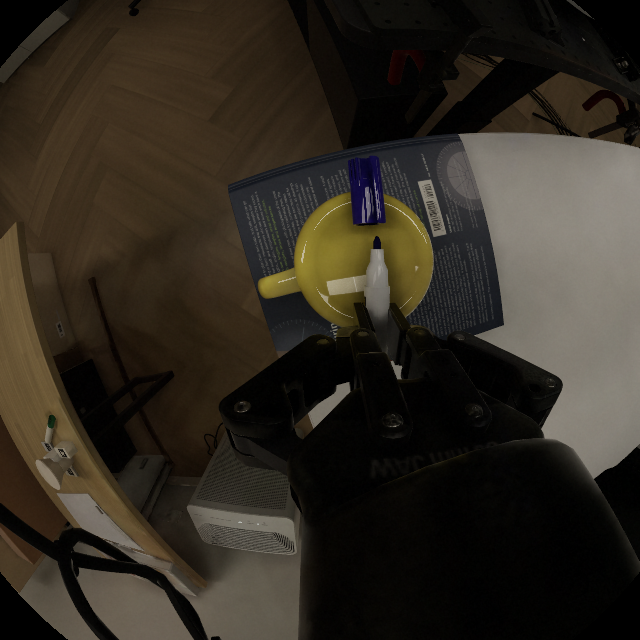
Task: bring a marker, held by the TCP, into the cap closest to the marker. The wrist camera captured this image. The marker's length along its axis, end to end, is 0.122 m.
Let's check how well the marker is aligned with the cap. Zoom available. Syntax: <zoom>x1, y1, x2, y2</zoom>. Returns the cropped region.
<zoom>320, 190, 420, 290</zoom>
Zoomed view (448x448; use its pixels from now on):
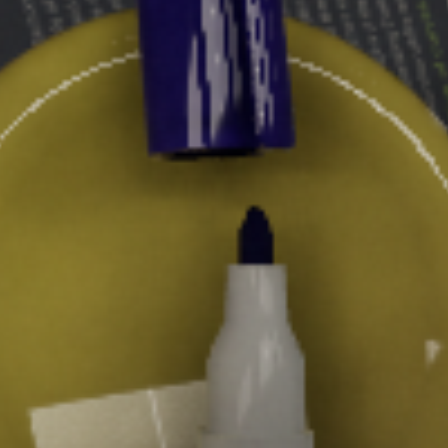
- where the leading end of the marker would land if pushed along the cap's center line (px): (251, 152)
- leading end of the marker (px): (255, 205)
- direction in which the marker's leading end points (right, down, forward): [-0.02, -0.97, -0.25]
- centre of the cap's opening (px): (210, 154)
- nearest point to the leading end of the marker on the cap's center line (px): (214, 207)
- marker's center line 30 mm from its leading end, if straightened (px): (268, 441)
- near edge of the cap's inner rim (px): (209, 149)
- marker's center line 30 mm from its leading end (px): (255, 442)
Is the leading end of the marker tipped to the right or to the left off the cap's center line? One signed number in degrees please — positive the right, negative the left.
3
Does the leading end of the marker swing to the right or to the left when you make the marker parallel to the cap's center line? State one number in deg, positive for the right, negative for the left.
-3
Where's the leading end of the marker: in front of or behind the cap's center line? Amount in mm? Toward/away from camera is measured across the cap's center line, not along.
Can't tell exactly from this view: somewhere between 14.0 mm in front and 14.0 mm behind. A closer look or another angle would help.
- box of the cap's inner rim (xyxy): [157, 148, 263, 159]
